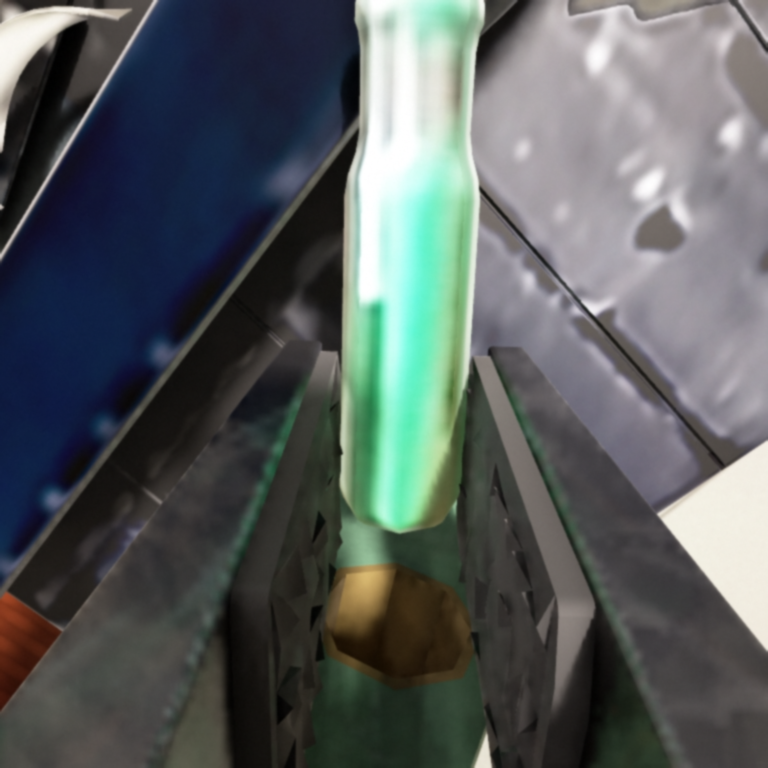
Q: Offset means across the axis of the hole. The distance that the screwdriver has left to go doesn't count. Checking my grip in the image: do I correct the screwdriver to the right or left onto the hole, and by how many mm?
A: Right, 2.8 mm

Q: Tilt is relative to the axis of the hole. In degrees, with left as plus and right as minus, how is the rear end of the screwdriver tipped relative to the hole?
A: +9°

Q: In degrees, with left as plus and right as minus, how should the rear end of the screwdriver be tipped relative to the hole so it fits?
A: -9°

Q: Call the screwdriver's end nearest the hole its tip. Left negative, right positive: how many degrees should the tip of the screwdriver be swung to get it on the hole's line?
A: -9°

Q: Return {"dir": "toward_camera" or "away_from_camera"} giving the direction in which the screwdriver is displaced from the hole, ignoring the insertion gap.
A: {"dir": "away_from_camera"}
